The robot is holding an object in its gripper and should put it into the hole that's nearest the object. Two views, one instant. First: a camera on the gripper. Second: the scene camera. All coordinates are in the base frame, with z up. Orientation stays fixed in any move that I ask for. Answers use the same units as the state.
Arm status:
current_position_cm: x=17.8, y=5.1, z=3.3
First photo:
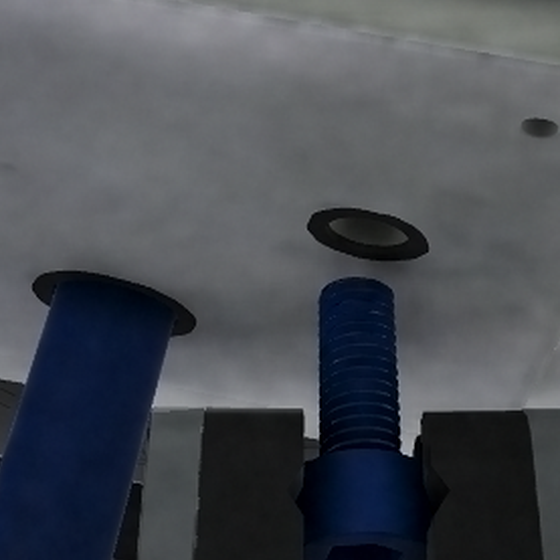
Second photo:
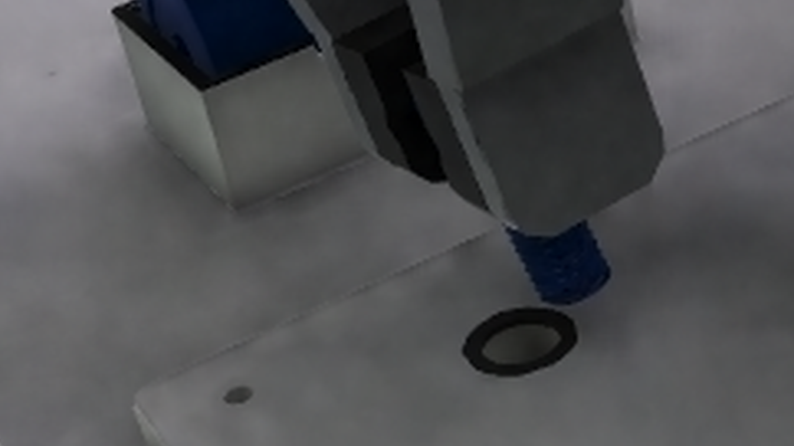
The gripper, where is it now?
x=17.8, y=5.1, z=3.3
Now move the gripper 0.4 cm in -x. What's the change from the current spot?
x=-0.4, y=0.0, z=0.0
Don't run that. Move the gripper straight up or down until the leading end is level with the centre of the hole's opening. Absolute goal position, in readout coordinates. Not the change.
x=17.8, y=5.1, z=2.9
